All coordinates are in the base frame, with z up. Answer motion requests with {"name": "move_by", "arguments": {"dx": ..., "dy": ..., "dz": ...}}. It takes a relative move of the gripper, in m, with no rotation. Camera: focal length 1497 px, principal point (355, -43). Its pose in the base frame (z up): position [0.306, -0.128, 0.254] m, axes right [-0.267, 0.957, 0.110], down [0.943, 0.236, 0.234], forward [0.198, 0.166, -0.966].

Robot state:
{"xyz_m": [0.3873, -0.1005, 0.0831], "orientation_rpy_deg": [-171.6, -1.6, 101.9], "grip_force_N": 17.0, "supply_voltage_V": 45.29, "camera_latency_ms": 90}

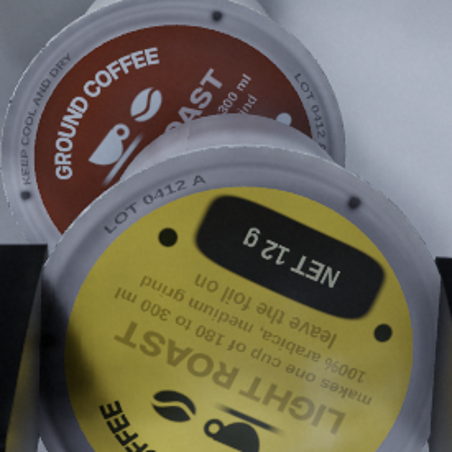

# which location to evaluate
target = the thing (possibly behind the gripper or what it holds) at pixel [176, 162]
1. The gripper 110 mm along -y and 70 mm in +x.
{"name": "move_by", "arguments": {"dx": 0.0700, "dy": -0.1100, "dz": 0.0000}}
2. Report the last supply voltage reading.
45.29 V
